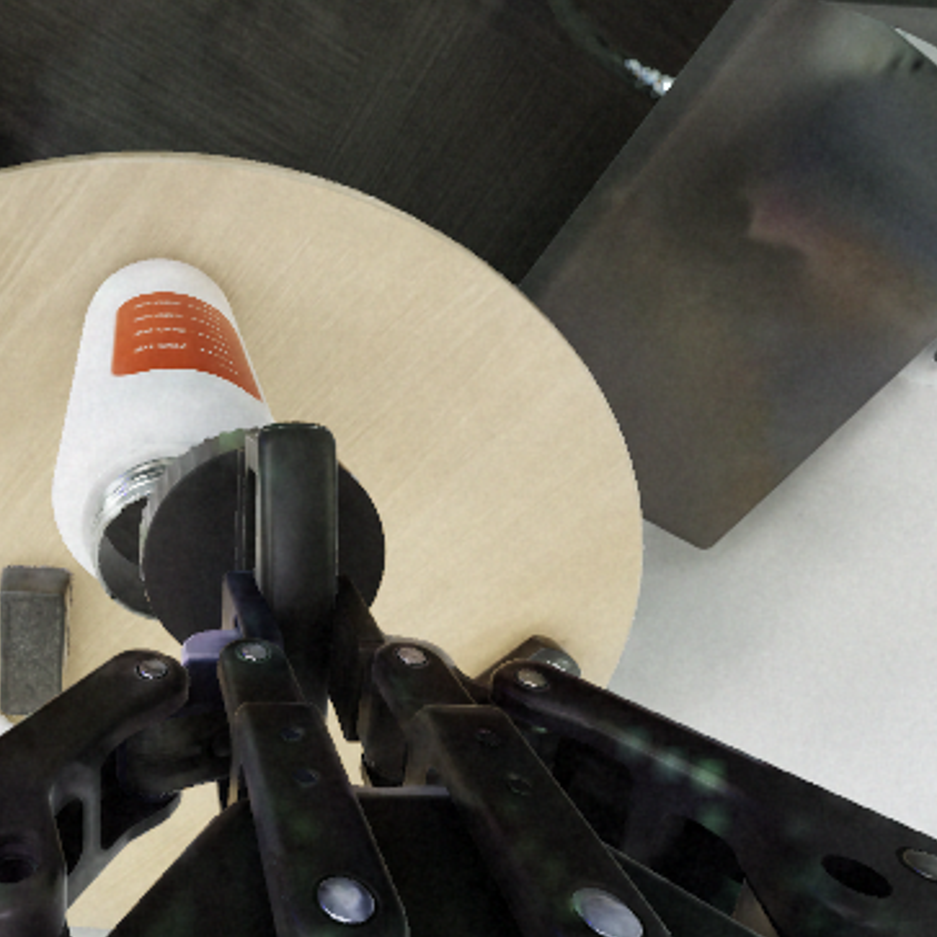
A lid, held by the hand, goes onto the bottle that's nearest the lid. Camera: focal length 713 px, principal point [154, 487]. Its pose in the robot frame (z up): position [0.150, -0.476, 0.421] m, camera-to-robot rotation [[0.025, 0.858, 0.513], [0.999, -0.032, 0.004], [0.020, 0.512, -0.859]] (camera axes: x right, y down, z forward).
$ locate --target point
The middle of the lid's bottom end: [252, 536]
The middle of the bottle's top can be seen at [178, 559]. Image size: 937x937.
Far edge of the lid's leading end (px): [266, 636]
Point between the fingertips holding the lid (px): [284, 609]
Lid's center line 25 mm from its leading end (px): [266, 569]
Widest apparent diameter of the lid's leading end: 227 px
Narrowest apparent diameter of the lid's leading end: 209 px
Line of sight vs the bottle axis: 37°
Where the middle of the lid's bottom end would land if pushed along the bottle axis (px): [246, 512]
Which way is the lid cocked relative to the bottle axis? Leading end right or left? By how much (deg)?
2° left
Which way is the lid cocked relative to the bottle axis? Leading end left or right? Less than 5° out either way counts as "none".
none
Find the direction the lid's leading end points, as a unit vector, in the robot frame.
[0.24, -0.01, -0.97]
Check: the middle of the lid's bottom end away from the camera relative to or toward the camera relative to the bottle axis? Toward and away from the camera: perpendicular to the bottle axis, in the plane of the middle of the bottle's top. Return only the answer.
Toward
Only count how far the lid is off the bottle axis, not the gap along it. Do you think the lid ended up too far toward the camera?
Yes
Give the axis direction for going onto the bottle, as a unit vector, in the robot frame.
[0.00, 0.00, -1.00]
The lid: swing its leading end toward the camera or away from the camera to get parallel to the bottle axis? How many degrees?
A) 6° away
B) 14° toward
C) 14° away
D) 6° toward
B
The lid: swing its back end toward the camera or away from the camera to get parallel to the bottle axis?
Away
